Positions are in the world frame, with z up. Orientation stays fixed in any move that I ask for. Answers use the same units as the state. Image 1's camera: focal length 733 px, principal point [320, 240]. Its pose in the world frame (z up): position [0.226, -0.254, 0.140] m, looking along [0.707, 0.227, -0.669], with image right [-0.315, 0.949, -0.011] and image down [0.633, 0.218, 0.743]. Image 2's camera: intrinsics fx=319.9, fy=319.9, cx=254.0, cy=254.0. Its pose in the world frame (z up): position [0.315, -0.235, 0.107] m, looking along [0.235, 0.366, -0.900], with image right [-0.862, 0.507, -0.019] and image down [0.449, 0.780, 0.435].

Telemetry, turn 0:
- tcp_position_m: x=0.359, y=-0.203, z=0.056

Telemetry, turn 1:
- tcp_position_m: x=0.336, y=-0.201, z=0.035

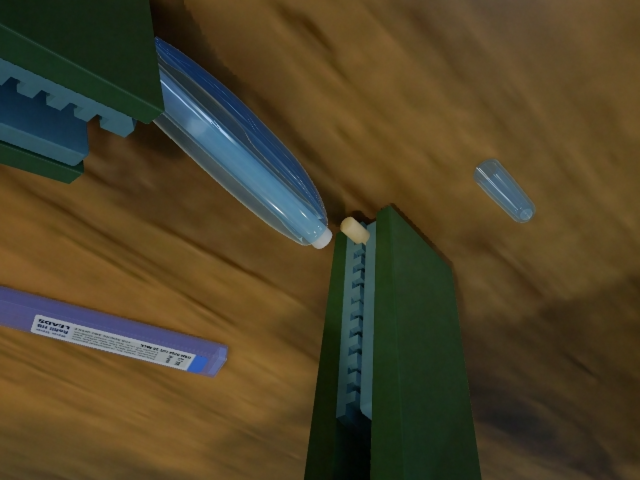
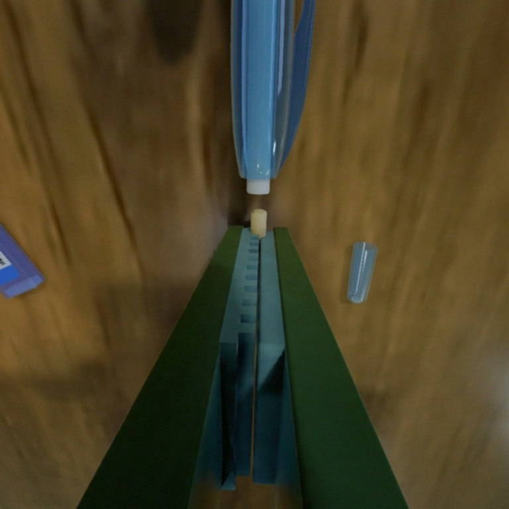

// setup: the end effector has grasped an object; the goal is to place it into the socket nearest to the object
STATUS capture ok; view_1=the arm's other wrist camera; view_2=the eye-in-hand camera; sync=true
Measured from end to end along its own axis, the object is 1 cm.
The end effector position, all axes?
x=0.336, y=-0.201, z=0.035
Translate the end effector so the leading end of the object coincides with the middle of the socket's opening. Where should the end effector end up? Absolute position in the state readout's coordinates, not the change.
x=0.333, y=-0.207, z=0.044
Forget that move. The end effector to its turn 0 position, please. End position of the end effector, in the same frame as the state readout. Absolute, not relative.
x=0.359, y=-0.203, z=0.056
